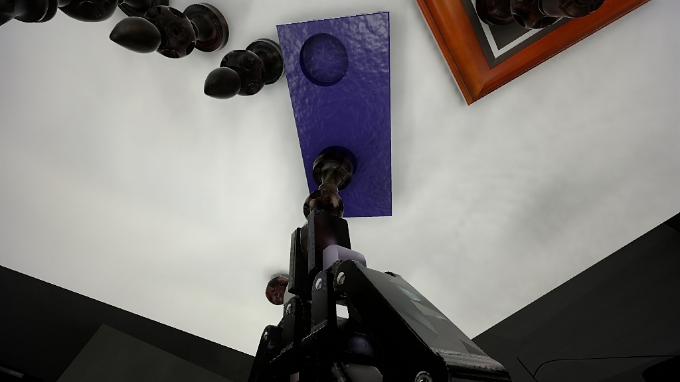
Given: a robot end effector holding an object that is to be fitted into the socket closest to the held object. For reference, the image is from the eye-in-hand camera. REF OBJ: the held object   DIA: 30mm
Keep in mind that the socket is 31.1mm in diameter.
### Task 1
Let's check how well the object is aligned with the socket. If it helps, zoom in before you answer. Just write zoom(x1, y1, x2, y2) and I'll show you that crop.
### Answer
zoom(270, 110, 400, 240)
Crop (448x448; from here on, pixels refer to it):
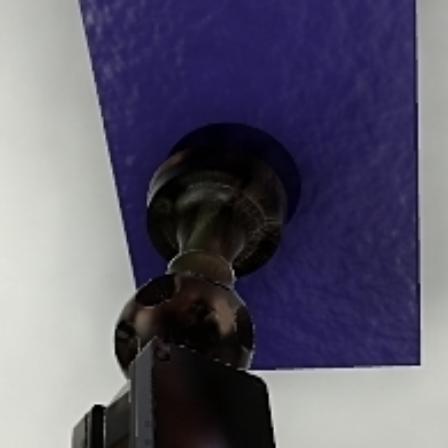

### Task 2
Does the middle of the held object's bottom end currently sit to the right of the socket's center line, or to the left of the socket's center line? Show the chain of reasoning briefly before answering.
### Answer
Leading end at (218,201), socket at (230,186)
Gap along the axis ≈ 8.1 mm
Pushed straight in, it lands at (222,184)
Its miss has a component of 8.7 px to the left
Scale that way ≈ 4.5 px/mm
Offset = 8.7 / 4.5 = 1.9 mm
Final answer: left

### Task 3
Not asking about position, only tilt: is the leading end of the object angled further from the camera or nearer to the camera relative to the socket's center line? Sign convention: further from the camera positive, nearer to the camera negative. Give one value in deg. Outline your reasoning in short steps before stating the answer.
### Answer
If it were straight, the object would be seen about 30° from end-on
It's seen about 35° from end-on
Its rear end leans 35 - 30 = 5° further from the camera, so its leading end points nearer to the camera
Final answer: -5

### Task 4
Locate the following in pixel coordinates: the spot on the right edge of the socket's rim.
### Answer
(299,201)

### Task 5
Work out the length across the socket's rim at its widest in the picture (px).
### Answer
140

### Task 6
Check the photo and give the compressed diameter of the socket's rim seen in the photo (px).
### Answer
122

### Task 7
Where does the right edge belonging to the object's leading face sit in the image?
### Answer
(286,216)

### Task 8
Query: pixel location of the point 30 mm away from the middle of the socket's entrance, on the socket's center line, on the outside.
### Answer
(215,257)

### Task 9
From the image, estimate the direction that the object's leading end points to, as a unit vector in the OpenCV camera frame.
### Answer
[0.09, -0.62, 0.78]

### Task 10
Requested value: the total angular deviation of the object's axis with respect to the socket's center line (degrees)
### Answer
5
